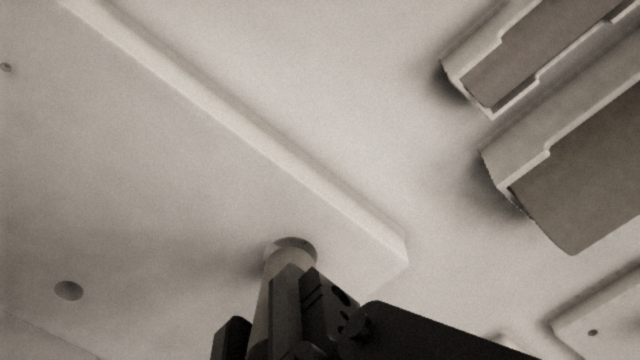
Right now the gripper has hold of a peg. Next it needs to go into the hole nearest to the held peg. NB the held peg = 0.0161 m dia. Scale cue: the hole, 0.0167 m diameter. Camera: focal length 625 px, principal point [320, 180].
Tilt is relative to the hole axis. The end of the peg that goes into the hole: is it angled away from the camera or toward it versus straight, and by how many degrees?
Away from the camera, 16°

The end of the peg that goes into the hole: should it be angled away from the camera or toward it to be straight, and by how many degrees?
Toward the camera, 16°

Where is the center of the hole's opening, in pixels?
[290, 257]

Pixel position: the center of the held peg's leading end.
[290, 269]

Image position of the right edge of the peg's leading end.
[316, 269]

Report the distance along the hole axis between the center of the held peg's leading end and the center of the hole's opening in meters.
0.0051 m

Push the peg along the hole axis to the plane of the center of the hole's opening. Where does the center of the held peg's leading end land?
[290, 258]
